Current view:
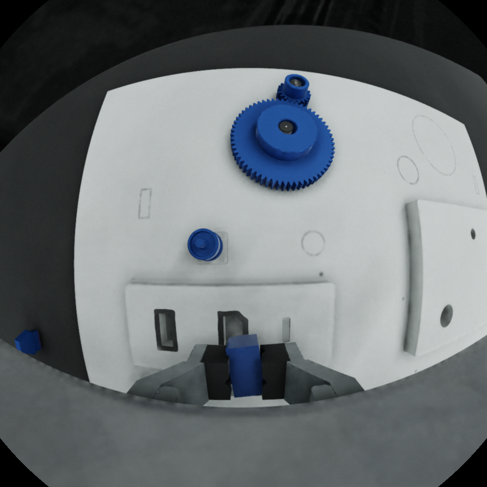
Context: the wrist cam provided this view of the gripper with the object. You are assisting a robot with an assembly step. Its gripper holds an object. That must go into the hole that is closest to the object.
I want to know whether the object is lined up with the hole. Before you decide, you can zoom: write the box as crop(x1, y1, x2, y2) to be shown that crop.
crop(210, 300, 310, 400)
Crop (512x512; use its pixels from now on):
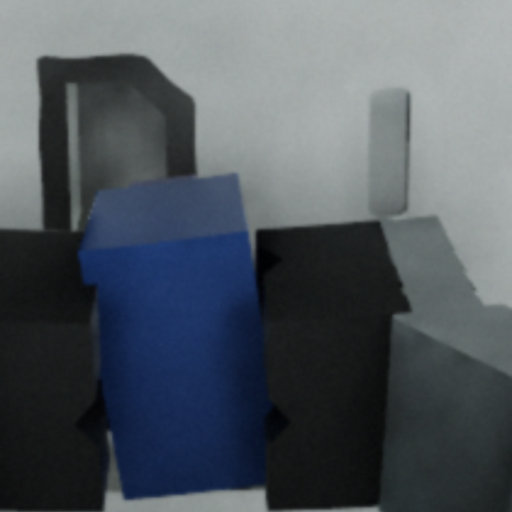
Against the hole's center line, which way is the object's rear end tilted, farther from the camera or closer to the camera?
closer
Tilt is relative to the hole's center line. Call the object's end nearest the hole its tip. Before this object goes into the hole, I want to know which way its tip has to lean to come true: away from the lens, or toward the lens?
Toward the lens
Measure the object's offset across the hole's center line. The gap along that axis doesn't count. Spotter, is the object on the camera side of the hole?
No
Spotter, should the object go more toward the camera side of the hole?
Yes
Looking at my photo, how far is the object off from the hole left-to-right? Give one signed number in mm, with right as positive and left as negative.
+7.3 mm
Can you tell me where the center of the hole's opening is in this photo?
[117, 169]
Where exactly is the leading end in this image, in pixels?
[185, 259]
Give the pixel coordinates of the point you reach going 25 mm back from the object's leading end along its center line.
[183, 363]
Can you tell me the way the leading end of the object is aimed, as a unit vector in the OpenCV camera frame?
[0.02, 0.17, 0.99]
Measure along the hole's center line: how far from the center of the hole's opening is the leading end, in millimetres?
8.8 mm
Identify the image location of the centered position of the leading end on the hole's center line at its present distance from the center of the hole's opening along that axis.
[112, 199]
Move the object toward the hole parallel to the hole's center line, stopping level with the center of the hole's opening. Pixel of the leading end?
[184, 225]
